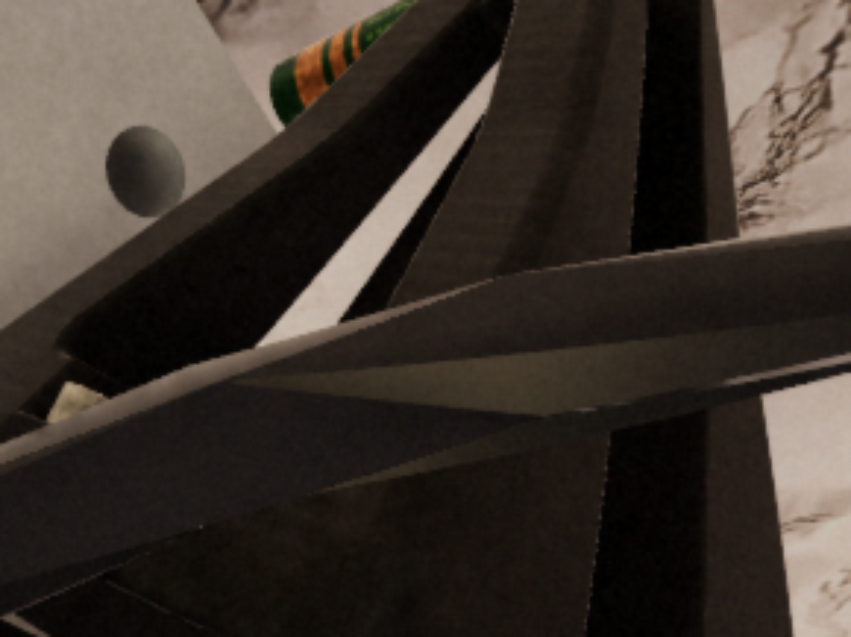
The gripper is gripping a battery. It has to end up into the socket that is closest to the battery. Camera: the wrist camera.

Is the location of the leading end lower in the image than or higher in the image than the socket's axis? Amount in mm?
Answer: 1.7 mm higher

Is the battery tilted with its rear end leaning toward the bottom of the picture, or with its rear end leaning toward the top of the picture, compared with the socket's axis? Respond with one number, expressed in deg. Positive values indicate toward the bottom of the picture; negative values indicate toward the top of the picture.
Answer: -5

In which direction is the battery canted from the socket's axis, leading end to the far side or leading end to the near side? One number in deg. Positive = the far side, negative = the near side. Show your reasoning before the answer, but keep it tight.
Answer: Leading end at (294, 105)
10 mm back along its center line: (359, 73)
If it were straight, that would be at (351, 84)
The difference has a component of 13.1 px to the far side
At about 6.76 px/mm, that's 13.1 / 6.76 = 1.9 mm
Its rear end leans asin(1.9 / 10) = 11° that way, so its leading end points to the near side
Answer: -11

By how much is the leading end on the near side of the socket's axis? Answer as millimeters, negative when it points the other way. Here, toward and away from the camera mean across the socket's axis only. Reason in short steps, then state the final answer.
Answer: Leading end at (294, 105), socket at (146, 171)
Gap along the axis ≈ 29.3 mm
Pushed straight in, it lands at (154, 154)
Its miss has a component of 13.0 px to the far side
Scale that way ≈ 6.43 px/mm
Offset = 13.0 / 6.43 = 2.0 mm
Answer: -2.0

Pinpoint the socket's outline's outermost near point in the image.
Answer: (108, 184)

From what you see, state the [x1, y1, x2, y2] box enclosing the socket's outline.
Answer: [105, 125, 185, 217]

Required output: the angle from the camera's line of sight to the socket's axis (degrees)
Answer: 34

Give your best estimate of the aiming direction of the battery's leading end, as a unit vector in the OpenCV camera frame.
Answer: [-0.69, 0.35, 0.63]

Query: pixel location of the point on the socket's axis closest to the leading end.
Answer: (286, 124)
